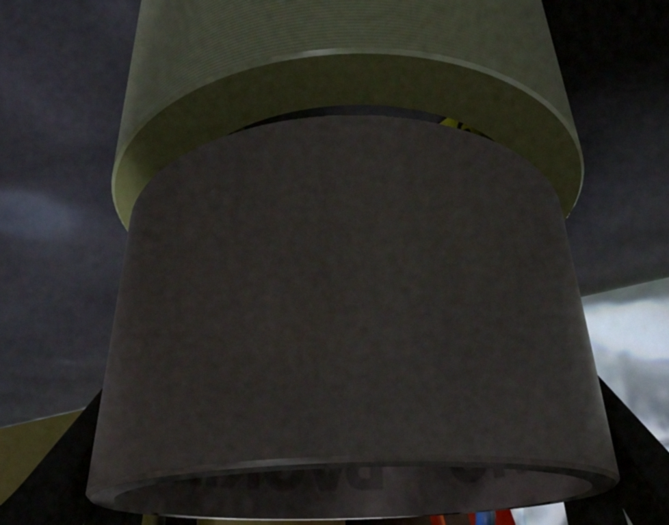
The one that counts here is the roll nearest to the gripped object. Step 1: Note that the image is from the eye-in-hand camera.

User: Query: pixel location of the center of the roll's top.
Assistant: [349, 222]
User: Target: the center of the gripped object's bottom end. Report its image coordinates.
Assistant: [347, 250]
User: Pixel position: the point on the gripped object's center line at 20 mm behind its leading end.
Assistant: [349, 343]
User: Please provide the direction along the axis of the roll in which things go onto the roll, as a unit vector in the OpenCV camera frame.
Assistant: [-0.04, -0.89, 0.45]
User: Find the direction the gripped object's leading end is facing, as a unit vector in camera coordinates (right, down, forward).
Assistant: [-0.03, -0.89, 0.45]
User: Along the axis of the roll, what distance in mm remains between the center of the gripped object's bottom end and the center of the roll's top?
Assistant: 11 mm
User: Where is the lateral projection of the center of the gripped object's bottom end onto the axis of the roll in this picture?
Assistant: [351, 265]
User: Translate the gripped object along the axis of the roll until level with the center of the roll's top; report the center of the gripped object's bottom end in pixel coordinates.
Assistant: [345, 206]
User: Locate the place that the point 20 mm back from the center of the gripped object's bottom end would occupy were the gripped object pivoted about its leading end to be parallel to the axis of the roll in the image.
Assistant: [351, 343]
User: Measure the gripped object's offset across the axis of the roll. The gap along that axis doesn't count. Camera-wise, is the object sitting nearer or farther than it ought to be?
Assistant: nearer
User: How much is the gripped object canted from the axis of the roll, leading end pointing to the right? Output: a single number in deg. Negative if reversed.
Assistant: 1
